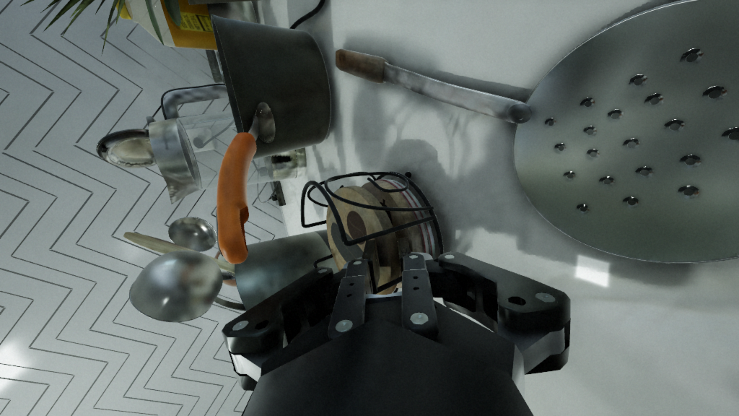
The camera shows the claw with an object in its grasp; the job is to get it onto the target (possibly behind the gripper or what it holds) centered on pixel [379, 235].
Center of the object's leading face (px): x=362, y=242
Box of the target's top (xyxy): [355, 182, 413, 288]
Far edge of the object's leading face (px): x=338, y=249
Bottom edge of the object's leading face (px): x=380, y=298
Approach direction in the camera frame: [0.87, -0.24, 0.43]
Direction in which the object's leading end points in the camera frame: [0.81, -0.20, 0.56]
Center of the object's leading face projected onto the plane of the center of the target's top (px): x=379, y=236

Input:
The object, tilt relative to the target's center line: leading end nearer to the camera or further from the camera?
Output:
Further

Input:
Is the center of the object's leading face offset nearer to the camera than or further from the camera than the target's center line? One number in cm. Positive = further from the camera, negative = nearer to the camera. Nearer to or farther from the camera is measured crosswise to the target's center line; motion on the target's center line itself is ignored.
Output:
0.02

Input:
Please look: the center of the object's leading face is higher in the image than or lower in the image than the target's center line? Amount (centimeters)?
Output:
Lower, 0.06 cm
